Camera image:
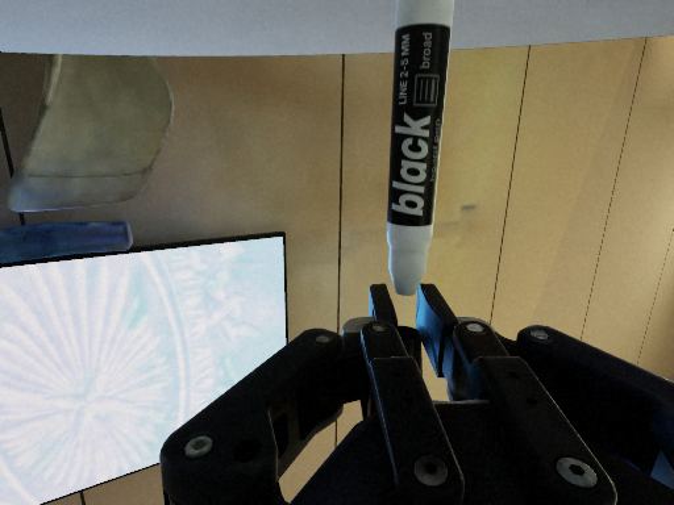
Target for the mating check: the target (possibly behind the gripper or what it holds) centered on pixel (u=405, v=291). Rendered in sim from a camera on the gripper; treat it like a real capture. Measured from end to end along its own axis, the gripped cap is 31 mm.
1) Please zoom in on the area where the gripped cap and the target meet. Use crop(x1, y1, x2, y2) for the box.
crop(320, 260, 460, 400)
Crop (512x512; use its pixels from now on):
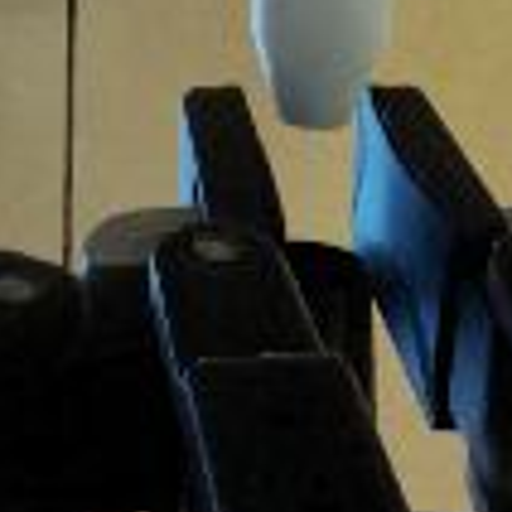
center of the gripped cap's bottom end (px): (303, 263)
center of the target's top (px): (313, 115)
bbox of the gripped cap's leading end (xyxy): [235, 238, 373, 292]
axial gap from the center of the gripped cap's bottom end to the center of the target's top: 1.9 cm
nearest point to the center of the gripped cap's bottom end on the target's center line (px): (303, 274)
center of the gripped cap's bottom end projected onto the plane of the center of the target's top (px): (314, 107)
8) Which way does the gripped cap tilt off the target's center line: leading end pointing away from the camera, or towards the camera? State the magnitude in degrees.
5 degrees away
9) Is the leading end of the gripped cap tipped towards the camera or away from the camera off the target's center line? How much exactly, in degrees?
5 degrees away
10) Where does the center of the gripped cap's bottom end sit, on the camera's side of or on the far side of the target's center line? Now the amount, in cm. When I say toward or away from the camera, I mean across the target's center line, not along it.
0.3 cm to the far side
